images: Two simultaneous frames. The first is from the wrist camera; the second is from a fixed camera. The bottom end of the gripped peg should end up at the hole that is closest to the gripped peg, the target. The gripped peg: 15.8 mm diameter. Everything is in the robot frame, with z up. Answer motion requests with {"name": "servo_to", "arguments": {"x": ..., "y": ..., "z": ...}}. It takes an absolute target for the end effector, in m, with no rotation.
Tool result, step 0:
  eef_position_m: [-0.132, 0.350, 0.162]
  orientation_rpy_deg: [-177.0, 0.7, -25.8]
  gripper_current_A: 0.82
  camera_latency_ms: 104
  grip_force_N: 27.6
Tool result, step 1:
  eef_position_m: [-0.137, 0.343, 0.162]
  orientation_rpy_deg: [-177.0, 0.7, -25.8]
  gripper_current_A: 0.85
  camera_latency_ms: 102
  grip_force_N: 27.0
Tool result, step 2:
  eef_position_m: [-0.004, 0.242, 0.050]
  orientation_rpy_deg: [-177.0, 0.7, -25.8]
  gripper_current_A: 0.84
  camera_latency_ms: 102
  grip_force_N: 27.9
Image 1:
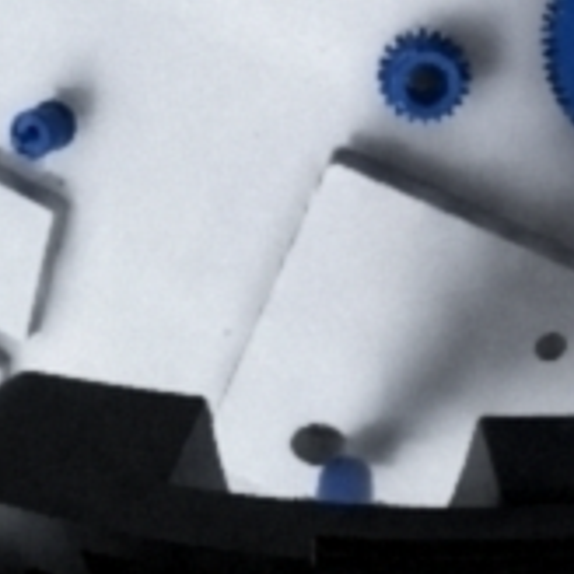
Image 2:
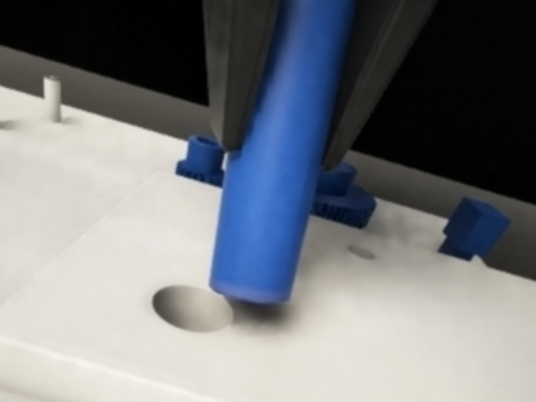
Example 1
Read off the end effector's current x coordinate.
-0.004
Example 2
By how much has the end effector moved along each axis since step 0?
[0.128, -0.108, -0.112]
